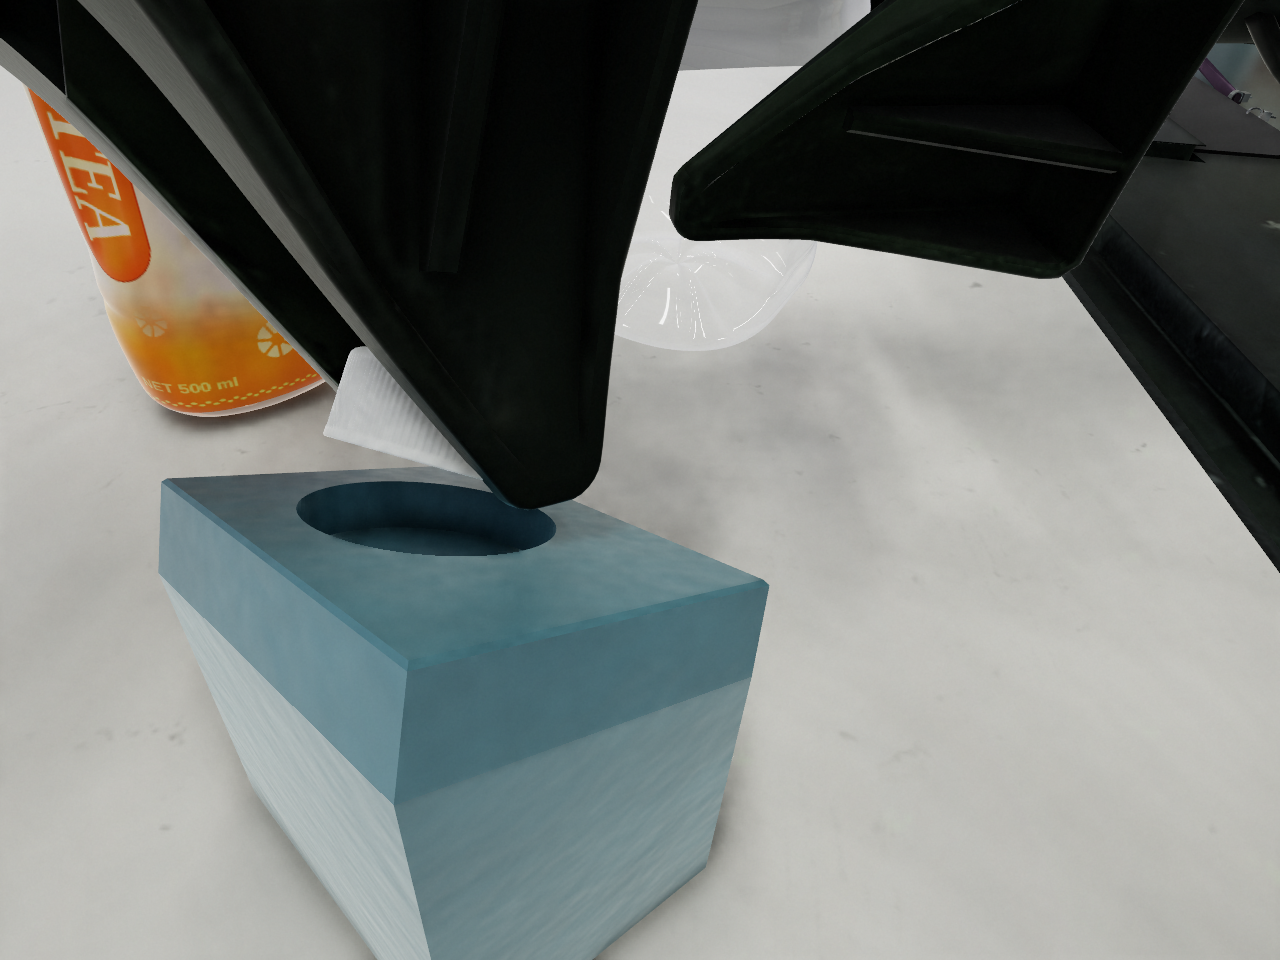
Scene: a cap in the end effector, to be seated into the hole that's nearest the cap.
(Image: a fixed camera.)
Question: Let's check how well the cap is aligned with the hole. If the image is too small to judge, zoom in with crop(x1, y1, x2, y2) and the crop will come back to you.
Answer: crop(140, 180, 670, 710)
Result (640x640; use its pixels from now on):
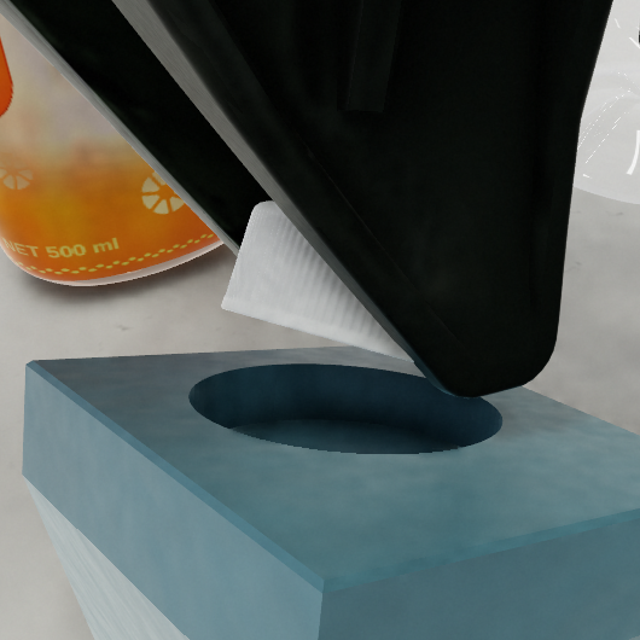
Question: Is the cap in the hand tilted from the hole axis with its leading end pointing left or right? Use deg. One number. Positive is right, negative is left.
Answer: -10
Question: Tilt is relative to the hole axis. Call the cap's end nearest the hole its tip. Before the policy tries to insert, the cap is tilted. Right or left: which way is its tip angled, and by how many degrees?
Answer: Left, 10 degrees
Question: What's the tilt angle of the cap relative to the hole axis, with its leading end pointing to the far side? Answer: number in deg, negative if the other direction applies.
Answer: -13
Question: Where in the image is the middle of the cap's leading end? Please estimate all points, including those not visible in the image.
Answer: (356, 346)
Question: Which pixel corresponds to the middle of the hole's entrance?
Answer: (351, 403)
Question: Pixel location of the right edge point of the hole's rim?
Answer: (502, 416)
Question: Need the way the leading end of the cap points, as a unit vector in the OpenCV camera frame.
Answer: [-0.27, 0.96, -0.04]
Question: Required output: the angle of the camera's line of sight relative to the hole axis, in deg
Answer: 74°
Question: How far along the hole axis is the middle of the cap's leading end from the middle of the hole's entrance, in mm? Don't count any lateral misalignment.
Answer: 6.6 mm
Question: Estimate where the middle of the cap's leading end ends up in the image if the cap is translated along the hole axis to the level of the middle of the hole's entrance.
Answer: (350, 401)
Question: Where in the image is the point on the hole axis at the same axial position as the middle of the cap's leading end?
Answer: (357, 347)
